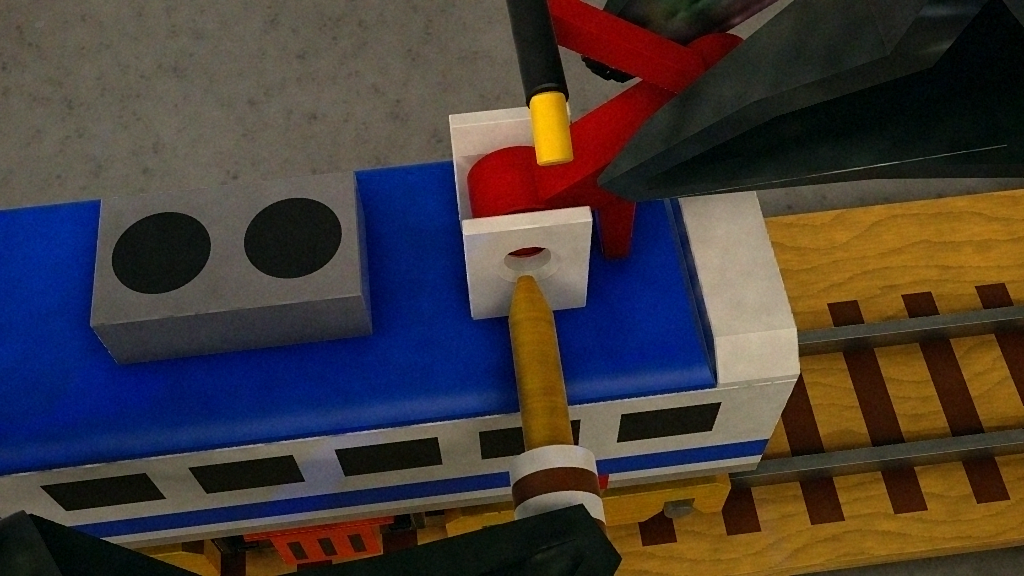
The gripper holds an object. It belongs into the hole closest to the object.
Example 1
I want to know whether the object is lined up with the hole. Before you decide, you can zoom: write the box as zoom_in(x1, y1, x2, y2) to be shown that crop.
zoom_in(360, 200, 630, 470)
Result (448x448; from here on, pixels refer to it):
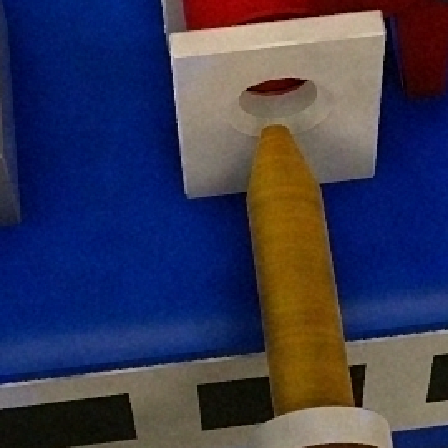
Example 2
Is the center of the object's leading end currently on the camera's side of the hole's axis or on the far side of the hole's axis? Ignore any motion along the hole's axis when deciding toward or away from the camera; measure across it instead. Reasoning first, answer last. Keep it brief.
Leading end at [274, 132], hole at [279, 106]
Gap along the axis ≈ 1.4 mm
Pushed straight in, it lands at [272, 121]
Its miss has a component of 13.7 px away from the camera
Scale that way ≈ 4.76 px/mm
Offset = 13.7 / 4.76 = 2.9 mm
Final answer: Far side
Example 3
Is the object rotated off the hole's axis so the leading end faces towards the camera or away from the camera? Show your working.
Leading end at [274, 132]
30 mm back along its center line: [310, 383]
If it were straight, that would be at [313, 389]
The difference has a component of 5.4 px towards the camera
At about 3.83 px/mm, that's 5.4 / 3.83 = 1.4 mm
Its rear end leans asin(1.4 / 30) = 3° that way, so its leading end points away from the camera
Final answer: Away
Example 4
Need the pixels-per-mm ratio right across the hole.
9.3
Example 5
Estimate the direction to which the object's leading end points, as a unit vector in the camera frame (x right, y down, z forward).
[-0.11, -0.83, 0.54]
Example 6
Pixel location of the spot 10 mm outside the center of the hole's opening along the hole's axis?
[292, 187]
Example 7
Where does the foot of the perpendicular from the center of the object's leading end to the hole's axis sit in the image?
[281, 118]
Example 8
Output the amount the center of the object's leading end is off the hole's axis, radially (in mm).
3.0 mm
